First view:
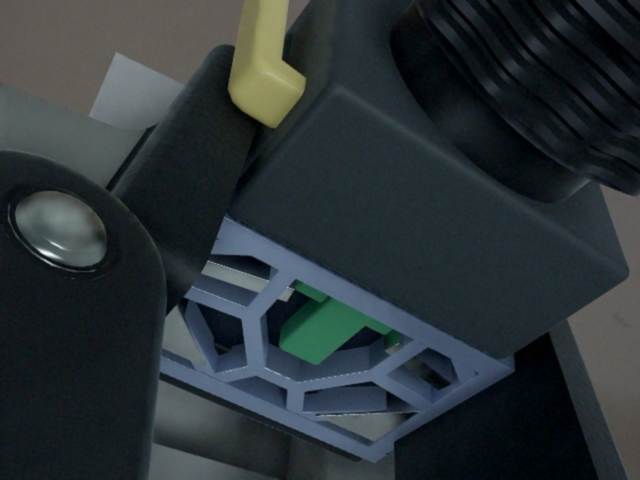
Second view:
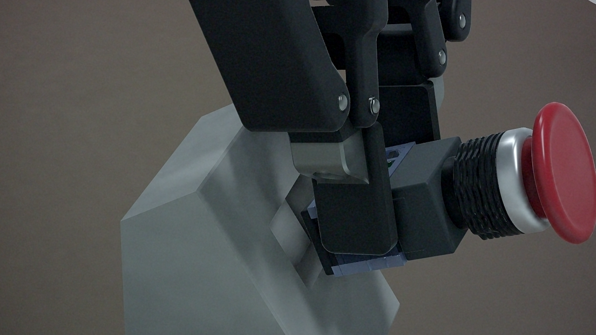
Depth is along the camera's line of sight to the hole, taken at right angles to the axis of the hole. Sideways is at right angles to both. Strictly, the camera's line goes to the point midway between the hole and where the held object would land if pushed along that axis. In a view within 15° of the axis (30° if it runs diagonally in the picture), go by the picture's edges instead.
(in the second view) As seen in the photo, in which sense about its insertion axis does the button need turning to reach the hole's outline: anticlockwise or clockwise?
anticlockwise
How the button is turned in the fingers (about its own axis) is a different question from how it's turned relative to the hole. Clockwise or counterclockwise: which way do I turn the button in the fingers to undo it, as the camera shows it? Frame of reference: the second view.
clockwise
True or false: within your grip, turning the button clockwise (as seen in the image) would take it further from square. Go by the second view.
False
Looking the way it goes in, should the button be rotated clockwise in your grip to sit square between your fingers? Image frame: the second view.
Yes
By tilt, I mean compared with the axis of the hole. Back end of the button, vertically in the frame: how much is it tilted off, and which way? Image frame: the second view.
8°, down
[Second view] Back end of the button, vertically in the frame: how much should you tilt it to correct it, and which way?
8°, up
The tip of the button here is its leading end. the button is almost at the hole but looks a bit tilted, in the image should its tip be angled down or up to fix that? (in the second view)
its tip should be angled down.
